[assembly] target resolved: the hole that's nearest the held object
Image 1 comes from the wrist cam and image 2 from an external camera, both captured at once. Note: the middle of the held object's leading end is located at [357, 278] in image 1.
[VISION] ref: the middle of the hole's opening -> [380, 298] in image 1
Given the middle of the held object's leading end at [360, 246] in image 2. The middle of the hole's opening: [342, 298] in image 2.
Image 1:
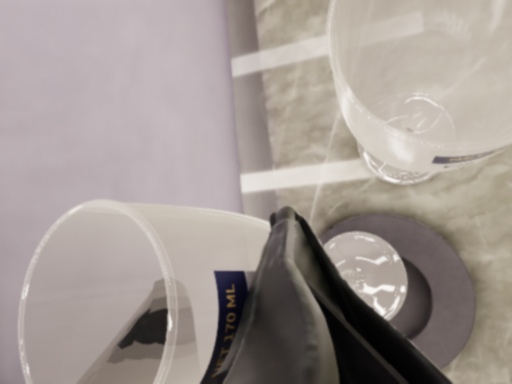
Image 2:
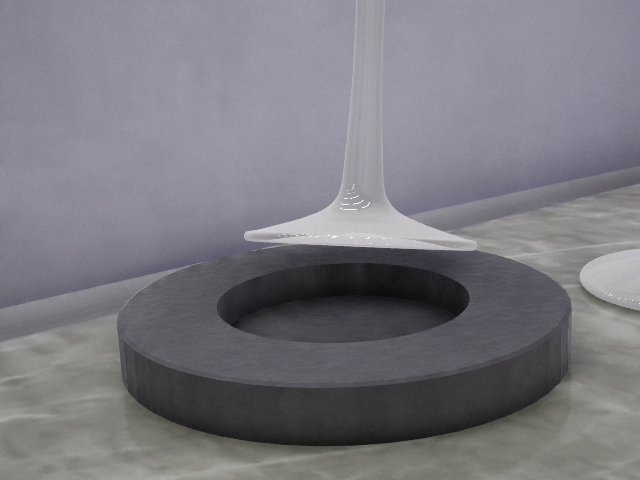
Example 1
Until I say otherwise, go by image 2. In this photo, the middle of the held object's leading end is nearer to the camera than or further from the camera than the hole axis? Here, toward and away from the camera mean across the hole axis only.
Further
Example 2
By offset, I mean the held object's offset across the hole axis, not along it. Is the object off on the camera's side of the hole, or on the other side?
the other side
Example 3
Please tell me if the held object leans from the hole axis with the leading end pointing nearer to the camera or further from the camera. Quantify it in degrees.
Nearer, 15°
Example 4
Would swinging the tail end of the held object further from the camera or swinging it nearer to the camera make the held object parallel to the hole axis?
Nearer
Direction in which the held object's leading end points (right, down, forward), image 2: [-0.05, 1.00, 0.01]
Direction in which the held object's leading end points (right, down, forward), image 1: [0.49, 0.17, 0.86]
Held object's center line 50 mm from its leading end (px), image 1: [336, 281]
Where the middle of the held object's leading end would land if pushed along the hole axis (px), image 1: [358, 275]
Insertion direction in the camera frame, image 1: [0.33, -0.04, 0.94]
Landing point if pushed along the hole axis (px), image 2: [361, 275]
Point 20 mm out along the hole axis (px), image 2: [339, 227]
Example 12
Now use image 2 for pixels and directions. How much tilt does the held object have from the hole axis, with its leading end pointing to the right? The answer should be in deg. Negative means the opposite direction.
-5
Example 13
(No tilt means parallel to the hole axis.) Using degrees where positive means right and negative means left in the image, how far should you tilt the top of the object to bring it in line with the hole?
-5°
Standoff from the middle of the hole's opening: 9 mm
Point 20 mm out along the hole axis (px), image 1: [380, 307]
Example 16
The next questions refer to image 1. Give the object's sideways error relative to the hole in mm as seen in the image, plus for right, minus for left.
-18 mm
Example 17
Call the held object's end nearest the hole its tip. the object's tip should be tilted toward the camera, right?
yes
